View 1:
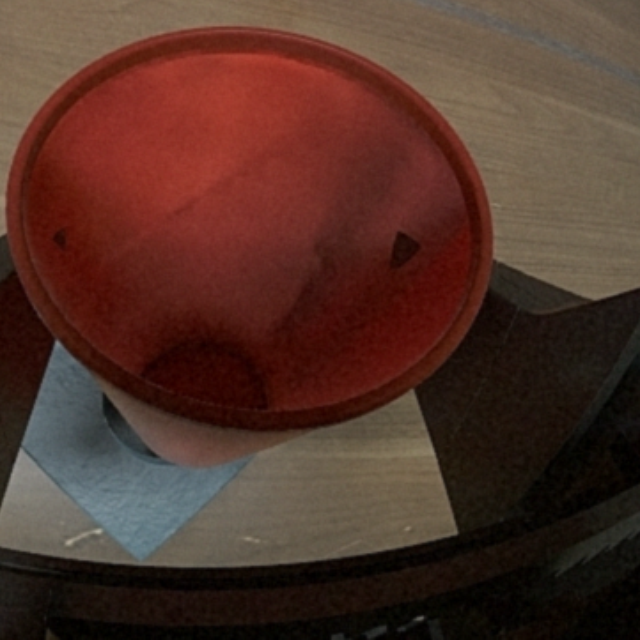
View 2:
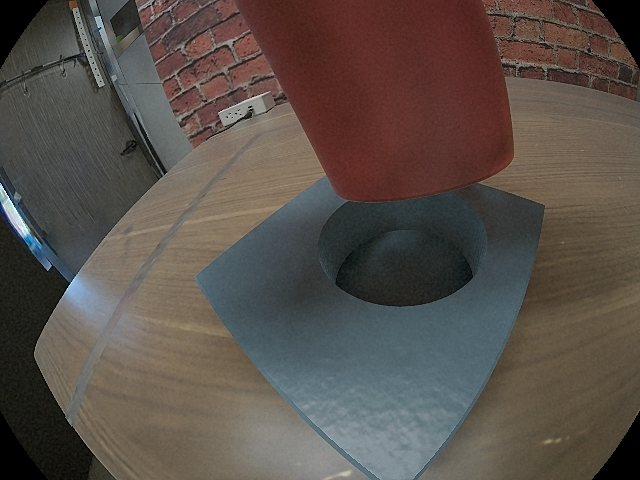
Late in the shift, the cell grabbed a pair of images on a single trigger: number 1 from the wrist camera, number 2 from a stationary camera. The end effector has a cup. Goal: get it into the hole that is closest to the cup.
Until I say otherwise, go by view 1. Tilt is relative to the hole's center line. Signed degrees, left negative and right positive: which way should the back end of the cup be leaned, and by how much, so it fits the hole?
+6.0°

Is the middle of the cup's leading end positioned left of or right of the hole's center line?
Right

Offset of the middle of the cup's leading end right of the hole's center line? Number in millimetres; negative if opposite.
7.6

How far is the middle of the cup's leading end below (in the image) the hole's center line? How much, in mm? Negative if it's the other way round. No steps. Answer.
0.9

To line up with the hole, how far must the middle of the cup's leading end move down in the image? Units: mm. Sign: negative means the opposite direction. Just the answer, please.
-0.9

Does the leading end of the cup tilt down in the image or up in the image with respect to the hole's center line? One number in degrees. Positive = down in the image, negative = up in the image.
15.6

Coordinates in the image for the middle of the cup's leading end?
x=199, y=403

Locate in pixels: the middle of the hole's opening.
x=171, y=400

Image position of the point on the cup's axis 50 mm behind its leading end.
x=212, y=363

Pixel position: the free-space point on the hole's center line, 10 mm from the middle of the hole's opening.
x=174, y=401

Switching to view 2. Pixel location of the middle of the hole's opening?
x=401, y=230

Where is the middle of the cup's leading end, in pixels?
x=422, y=164

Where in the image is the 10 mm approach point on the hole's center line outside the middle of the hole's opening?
x=399, y=206

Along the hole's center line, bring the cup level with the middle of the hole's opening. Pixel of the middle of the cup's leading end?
x=424, y=227

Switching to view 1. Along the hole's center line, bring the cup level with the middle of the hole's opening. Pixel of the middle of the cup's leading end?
x=189, y=402

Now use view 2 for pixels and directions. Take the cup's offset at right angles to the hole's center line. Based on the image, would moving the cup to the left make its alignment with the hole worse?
No

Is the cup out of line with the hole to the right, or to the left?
right
